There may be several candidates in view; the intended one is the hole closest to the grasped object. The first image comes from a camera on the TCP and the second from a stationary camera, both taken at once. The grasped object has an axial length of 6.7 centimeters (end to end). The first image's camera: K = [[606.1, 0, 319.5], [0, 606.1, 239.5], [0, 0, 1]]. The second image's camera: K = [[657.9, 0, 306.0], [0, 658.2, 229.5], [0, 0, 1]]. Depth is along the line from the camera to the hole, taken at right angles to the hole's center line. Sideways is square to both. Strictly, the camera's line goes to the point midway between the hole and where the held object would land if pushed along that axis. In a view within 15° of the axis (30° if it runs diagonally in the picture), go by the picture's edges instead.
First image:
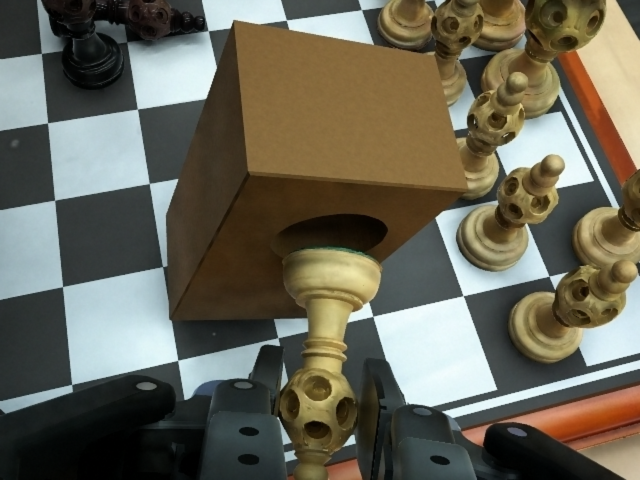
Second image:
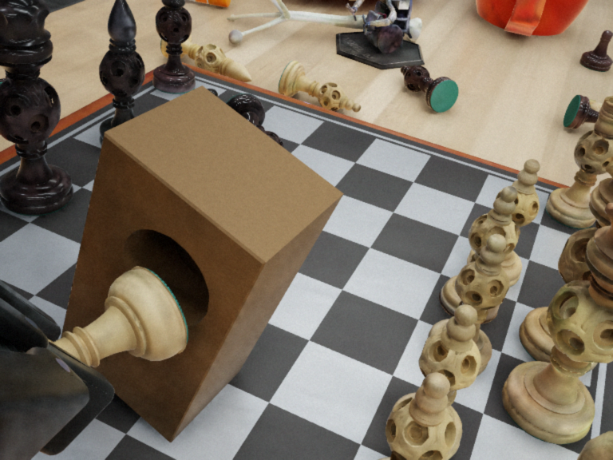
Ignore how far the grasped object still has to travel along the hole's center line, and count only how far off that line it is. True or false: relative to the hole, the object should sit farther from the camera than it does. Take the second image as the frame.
False
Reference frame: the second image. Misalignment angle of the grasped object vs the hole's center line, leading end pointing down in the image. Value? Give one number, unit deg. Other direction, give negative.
9
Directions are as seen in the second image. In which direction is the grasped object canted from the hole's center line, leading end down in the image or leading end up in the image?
down
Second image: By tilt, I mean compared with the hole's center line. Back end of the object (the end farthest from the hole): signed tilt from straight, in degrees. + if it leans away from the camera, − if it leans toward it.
9°
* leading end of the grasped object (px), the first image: (332, 263)
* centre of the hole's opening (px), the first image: (329, 240)
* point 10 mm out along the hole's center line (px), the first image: (334, 273)
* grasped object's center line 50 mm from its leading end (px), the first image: (316, 441)
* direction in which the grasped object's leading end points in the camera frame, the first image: [0.09, -0.92, 0.38]
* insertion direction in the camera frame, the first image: [-0.13, -0.91, 0.39]
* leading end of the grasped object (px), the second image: (160, 308)
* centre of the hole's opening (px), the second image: (165, 278)
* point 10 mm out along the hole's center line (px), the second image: (141, 296)
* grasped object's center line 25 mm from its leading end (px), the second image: (85, 349)
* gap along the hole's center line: 4 mm
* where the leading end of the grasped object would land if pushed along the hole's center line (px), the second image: (168, 302)
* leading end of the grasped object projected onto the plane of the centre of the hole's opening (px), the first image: (330, 251)
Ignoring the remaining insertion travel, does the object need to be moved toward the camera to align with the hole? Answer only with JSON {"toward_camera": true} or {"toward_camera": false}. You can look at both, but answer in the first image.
{"toward_camera": true}
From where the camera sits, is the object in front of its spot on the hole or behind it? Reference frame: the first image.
behind
